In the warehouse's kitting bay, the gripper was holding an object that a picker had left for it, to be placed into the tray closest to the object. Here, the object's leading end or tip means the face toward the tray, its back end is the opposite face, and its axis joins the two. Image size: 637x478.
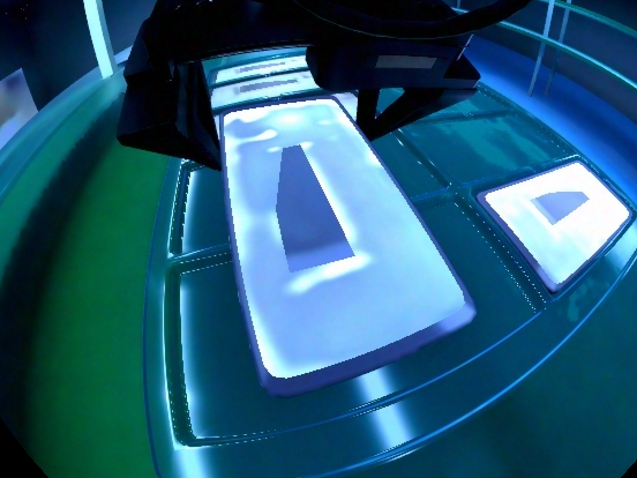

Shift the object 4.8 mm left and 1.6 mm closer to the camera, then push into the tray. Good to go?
Not yet. That move goes the wrong way. Tilt the object's back end 5° left and 5° farther from the camera, pivoting on its leading end. Move the object 4.8 mm right and 1.6 mm closer to the camera. Then push it straight in.
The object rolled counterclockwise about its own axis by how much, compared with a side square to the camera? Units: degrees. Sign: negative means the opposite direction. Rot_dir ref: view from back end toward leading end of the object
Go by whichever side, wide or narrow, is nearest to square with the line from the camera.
18
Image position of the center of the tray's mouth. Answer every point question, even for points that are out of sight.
(323, 224)
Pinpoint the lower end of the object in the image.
(311, 188)
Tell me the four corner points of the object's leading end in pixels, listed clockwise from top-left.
(219, 115), (333, 98), (477, 319), (267, 403)
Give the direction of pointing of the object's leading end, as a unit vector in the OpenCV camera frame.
[-0.08, 0.66, 0.75]
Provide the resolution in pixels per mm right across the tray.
1.8
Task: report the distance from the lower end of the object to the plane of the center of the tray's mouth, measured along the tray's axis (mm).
25.7
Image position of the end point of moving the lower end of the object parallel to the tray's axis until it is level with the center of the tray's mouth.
(315, 223)
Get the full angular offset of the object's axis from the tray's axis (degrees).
7
